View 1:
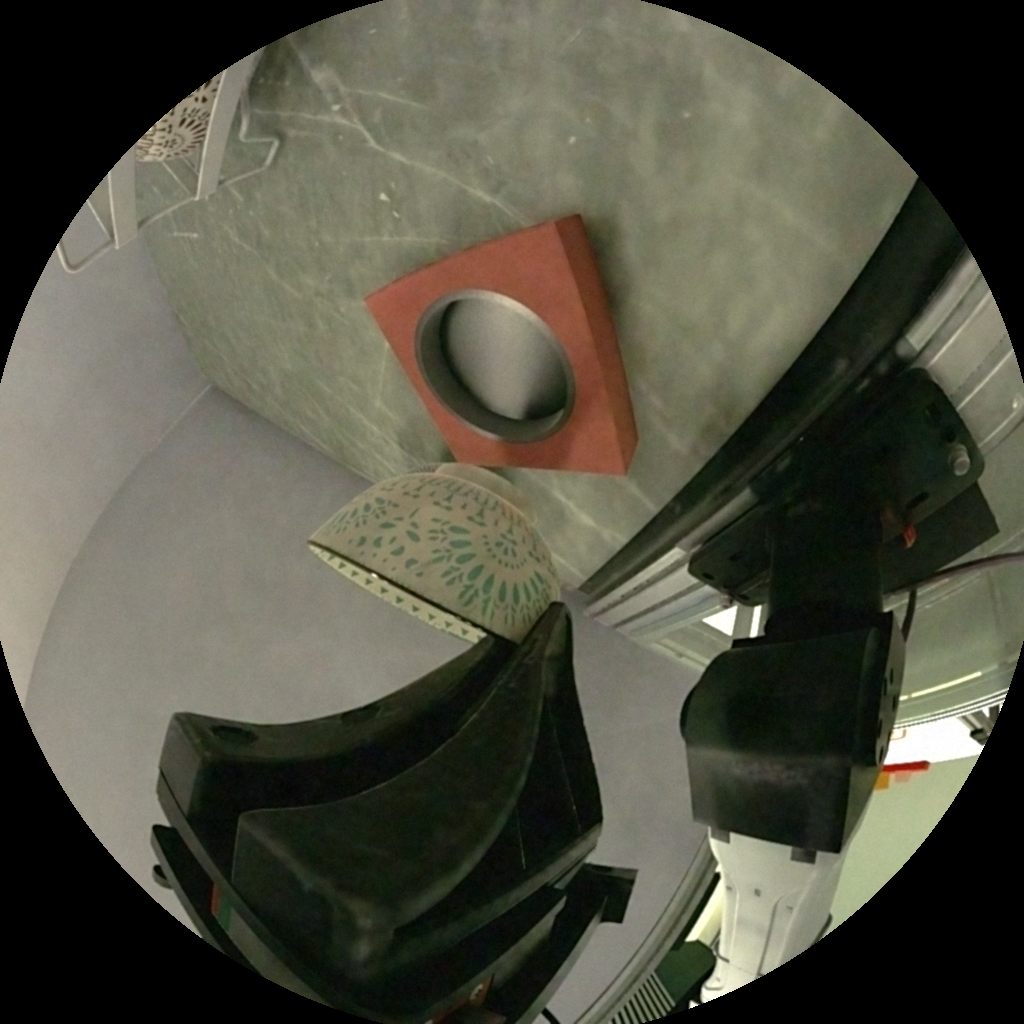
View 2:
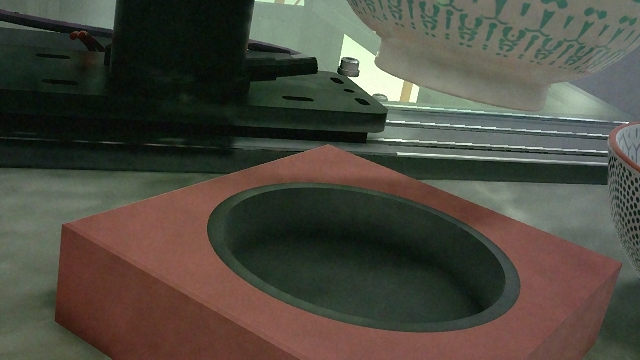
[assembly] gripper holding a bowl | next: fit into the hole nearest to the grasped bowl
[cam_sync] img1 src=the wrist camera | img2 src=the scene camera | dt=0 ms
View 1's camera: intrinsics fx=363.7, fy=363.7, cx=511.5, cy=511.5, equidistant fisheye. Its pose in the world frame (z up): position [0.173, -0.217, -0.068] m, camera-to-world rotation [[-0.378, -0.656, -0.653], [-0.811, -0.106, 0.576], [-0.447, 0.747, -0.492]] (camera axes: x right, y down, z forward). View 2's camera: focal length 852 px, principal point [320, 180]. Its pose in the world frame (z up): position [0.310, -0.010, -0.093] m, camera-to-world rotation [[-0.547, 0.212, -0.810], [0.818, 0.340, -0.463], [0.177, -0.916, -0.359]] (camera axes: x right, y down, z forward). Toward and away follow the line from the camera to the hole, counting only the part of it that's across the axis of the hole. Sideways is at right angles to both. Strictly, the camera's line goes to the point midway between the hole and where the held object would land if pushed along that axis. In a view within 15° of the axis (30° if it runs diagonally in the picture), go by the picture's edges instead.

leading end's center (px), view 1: [485, 497]
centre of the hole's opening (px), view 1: [487, 374]
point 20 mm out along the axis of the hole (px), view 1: [466, 397]
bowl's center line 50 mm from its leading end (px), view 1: [437, 590]
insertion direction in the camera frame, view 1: [0.45, -0.75, 0.49]
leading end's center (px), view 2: [457, 86]
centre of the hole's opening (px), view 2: [364, 245]
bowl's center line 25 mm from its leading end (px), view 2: [481, 6]
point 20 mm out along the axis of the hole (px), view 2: [378, 180]
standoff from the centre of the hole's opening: 41.0 mm
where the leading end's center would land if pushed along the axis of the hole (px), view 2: [427, 207]
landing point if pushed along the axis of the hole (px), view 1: [522, 442]

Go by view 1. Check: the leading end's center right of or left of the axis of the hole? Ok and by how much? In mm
right, 35.4 mm

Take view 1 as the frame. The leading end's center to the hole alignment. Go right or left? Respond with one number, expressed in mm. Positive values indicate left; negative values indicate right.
35.4

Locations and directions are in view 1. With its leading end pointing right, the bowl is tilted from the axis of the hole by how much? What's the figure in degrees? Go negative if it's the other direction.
-6

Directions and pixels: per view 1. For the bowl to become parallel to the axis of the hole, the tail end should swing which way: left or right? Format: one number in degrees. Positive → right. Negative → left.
-6

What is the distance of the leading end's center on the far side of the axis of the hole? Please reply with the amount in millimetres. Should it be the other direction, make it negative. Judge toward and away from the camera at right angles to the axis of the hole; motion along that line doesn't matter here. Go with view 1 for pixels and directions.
24.5

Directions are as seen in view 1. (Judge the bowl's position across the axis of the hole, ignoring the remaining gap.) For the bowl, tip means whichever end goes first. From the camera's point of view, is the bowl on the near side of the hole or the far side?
The far side.

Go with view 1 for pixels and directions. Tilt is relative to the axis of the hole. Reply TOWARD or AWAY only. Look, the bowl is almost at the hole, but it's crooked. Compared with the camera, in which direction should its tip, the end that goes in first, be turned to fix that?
AWAY

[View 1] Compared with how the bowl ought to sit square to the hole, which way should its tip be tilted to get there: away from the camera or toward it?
Away from the camera

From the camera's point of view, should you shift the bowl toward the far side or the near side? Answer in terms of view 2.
The near side

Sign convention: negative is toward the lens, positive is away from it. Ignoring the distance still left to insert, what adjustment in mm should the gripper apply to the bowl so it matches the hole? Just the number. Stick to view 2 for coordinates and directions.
-40.0

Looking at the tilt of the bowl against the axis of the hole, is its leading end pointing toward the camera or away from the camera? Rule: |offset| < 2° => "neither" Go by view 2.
toward

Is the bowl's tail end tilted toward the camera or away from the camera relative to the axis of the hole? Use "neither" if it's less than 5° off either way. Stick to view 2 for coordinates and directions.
away
